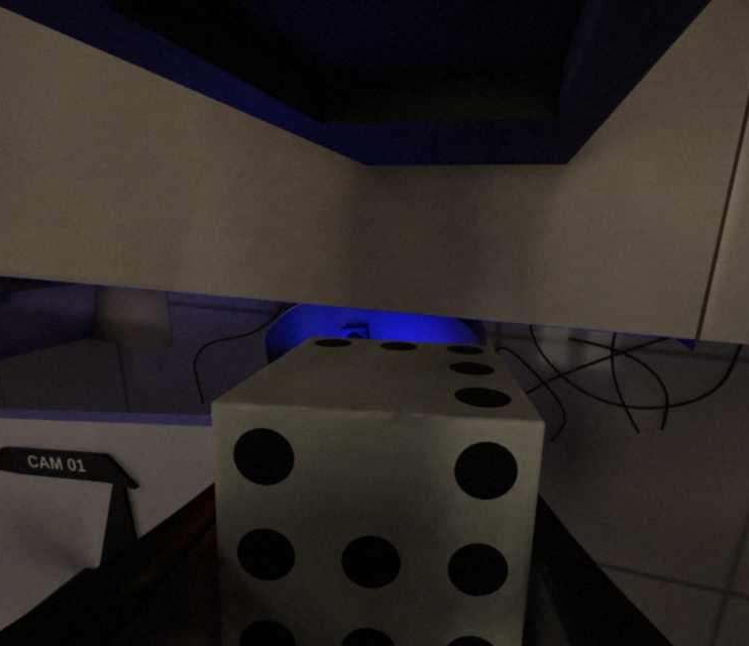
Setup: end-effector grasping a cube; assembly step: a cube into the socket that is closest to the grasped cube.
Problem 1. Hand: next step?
Swing the cube's tail end 4° away from the camera, pivoting on its leading end. Roll it 11° counterclockwise, as seen from its tail end. Shift the cube 6 mm towards the camera. Then slide it straight in.
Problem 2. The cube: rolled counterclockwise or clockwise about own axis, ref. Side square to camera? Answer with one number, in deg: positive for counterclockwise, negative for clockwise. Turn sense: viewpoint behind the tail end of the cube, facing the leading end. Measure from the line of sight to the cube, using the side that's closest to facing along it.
5
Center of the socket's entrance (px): (399, 78)
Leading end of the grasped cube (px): (392, 364)
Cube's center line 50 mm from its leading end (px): (385, 547)
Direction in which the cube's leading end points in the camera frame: [0.04, -0.98, -0.17]
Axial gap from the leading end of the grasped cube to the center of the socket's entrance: 60 mm
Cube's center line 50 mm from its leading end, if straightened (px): (389, 536)
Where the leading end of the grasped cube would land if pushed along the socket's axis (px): (396, 88)
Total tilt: 5°
